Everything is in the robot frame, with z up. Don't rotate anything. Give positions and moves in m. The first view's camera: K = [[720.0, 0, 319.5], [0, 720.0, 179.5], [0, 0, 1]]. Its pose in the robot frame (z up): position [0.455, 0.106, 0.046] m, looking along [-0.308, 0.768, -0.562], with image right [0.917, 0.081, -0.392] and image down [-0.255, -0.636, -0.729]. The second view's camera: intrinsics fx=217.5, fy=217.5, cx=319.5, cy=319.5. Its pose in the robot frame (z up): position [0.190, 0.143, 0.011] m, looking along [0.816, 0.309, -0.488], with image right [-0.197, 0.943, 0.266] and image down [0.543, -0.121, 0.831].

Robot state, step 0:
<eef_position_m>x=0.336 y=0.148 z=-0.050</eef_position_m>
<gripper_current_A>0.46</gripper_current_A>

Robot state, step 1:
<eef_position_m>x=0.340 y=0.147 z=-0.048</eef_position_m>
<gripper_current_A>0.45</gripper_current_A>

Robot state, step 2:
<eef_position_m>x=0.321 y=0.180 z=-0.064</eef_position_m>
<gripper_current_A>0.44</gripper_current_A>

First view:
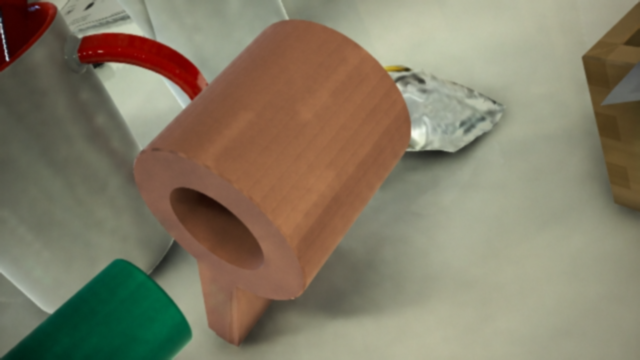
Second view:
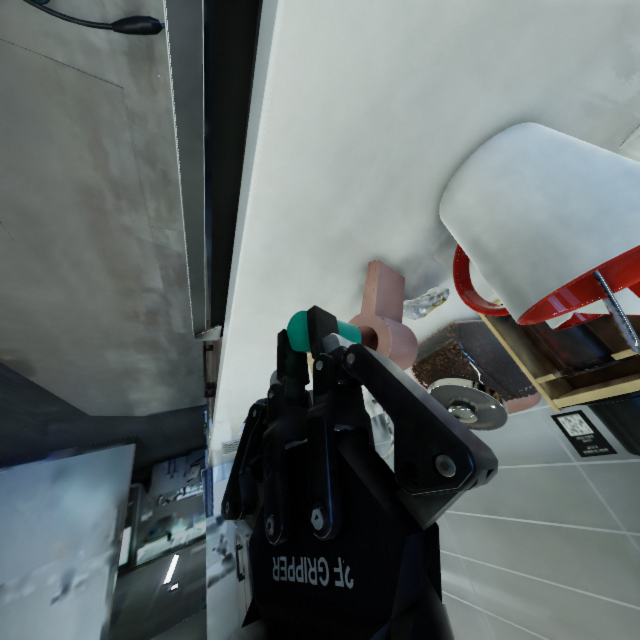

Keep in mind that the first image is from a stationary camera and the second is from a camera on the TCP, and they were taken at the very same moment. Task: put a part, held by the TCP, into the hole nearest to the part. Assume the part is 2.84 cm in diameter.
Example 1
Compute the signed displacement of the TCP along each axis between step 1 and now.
x=-0.019 y=0.033 z=-0.016
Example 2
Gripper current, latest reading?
0.44 A
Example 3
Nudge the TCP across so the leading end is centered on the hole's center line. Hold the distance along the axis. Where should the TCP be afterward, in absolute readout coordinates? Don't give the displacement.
x=0.321 y=0.180 z=-0.065
